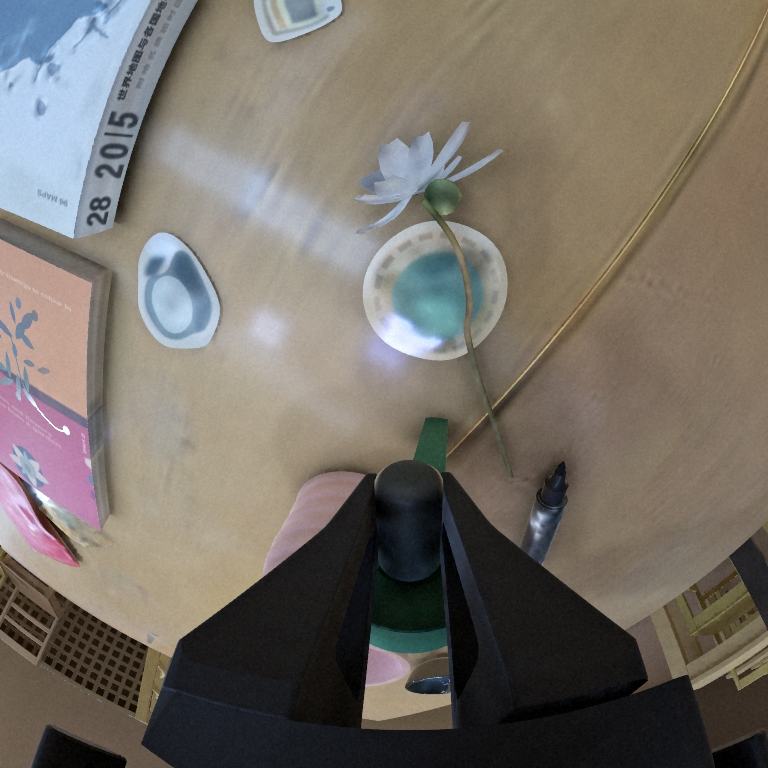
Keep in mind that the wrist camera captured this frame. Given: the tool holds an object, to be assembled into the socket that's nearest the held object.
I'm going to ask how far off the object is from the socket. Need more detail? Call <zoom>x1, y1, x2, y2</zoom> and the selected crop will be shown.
<zoom>310, 440, 550, 680</zoom>
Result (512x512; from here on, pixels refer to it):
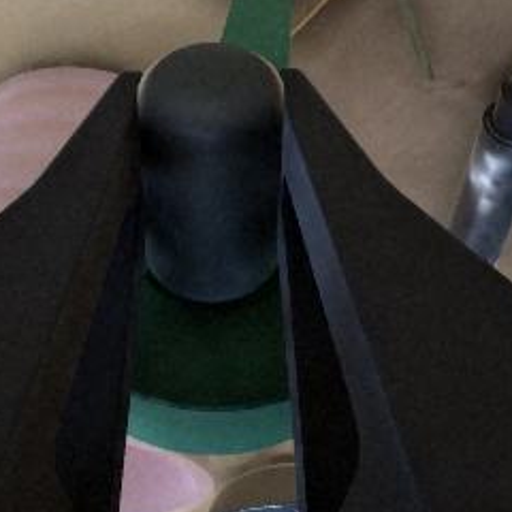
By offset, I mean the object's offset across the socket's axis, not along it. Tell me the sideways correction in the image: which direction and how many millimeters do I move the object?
Right, 0.6 mm
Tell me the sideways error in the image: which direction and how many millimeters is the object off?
Left, 0.6 mm
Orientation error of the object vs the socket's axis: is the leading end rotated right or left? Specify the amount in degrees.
Right, 1 degree
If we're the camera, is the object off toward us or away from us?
toward us
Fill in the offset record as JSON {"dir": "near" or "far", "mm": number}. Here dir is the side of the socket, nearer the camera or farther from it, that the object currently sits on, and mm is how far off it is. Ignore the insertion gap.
{"dir": "near", "mm": 3.7}
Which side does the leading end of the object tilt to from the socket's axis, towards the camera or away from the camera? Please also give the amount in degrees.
Towards, 1 degree
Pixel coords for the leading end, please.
(212, 249)
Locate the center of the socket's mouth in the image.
(216, 245)
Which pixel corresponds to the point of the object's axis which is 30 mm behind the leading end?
(211, 110)
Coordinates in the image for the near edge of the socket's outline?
(214, 312)
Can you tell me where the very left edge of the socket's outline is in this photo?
(136, 243)
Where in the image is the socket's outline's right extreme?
(296, 245)
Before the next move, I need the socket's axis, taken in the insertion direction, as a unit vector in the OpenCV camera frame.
[0.03, 0.87, 0.48]
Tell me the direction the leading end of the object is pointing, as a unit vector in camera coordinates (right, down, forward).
[0.05, 0.88, 0.46]
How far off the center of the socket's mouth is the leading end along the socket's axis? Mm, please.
4.3 mm
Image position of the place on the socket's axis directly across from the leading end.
(217, 230)
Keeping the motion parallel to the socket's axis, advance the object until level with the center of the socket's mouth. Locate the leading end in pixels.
(212, 264)
